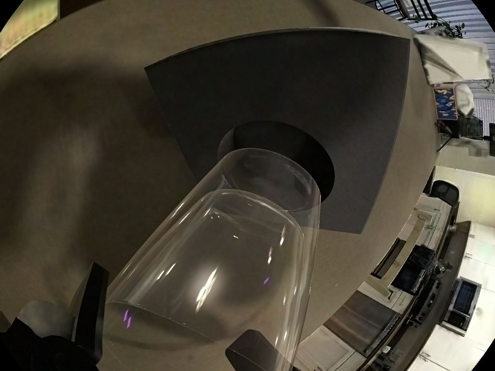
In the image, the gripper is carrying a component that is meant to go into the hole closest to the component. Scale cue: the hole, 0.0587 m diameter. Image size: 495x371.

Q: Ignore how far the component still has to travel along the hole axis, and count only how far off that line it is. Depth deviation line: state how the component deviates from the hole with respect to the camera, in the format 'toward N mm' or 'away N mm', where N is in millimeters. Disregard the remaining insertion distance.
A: away 3 mm

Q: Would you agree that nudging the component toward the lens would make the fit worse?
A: No

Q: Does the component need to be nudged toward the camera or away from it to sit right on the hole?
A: Toward it

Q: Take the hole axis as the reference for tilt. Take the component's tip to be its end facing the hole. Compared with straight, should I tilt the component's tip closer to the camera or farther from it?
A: Farther from the camera.

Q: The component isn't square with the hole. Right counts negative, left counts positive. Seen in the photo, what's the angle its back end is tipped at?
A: 3°

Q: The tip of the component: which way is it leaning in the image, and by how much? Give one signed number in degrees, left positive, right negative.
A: -3°

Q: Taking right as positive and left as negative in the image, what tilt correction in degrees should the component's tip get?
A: -3°
